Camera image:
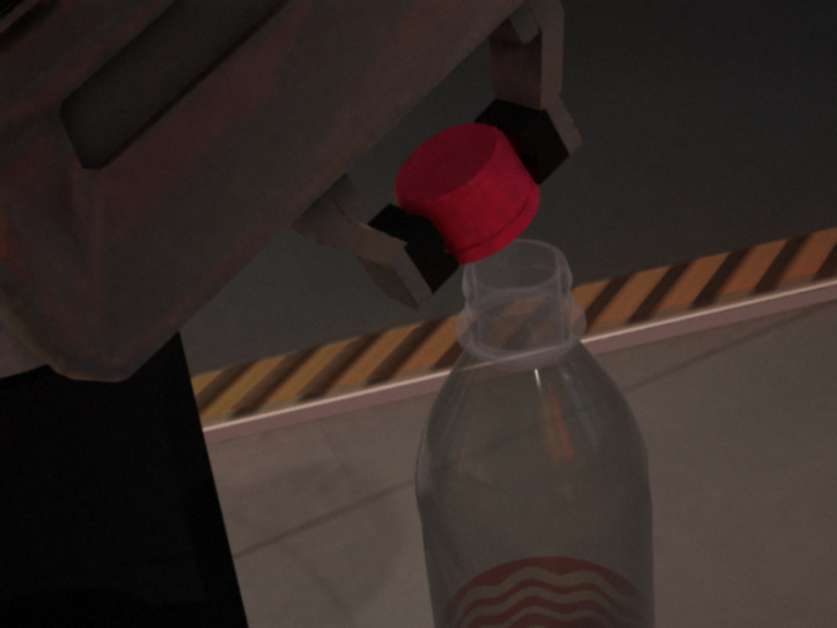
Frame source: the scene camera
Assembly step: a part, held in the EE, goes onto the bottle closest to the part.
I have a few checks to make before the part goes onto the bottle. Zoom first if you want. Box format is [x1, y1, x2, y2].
[370, 90, 650, 370]
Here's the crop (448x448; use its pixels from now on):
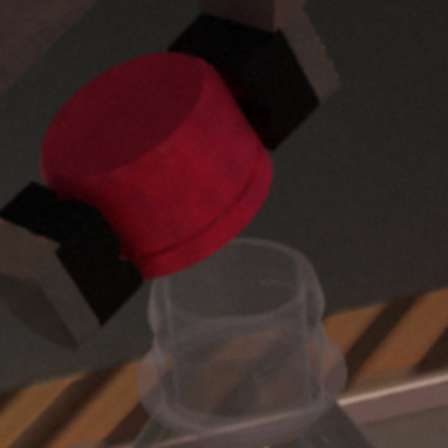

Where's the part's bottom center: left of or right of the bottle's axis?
left

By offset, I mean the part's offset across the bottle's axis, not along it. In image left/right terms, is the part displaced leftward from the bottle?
Yes

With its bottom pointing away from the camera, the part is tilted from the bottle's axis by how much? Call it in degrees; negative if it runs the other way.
6

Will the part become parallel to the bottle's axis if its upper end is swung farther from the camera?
yes

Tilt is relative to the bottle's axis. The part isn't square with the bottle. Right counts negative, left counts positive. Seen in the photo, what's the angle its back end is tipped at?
22°

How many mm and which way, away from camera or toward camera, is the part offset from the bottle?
4.3 mm away from the camera.

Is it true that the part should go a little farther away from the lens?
No
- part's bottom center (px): (180, 206)
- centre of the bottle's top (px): (233, 280)
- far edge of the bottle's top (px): (229, 237)
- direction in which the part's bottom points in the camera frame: [0.47, 0.68, 0.56]
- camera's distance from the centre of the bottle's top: 37.2 cm
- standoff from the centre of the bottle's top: 11.3 mm
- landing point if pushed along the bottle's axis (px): (186, 269)
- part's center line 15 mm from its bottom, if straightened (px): (172, 119)
